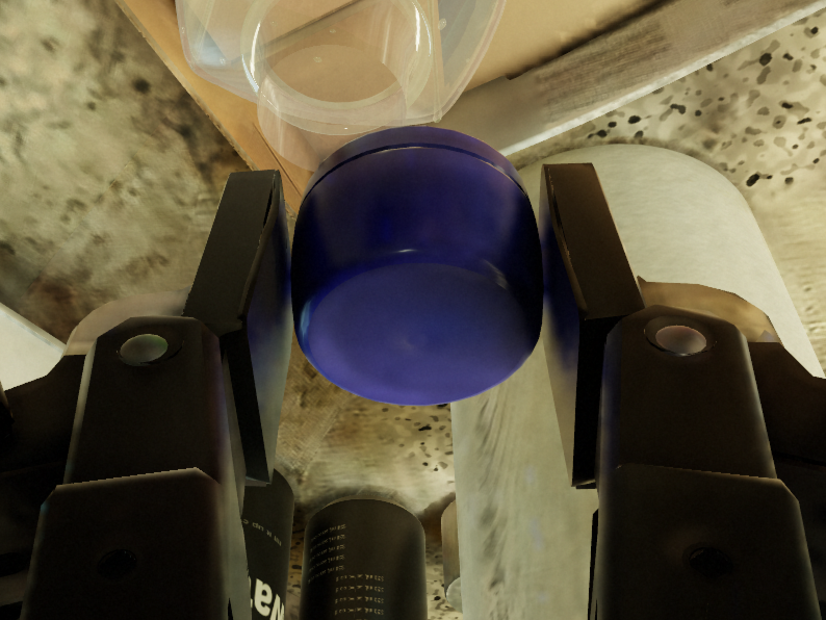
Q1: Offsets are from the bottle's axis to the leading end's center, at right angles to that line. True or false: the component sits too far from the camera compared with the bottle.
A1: False

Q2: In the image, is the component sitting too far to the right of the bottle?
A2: Yes

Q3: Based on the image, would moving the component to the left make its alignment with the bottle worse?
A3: No

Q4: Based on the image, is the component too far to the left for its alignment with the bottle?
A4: No

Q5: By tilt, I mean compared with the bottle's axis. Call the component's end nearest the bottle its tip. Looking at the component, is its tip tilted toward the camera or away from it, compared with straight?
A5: toward
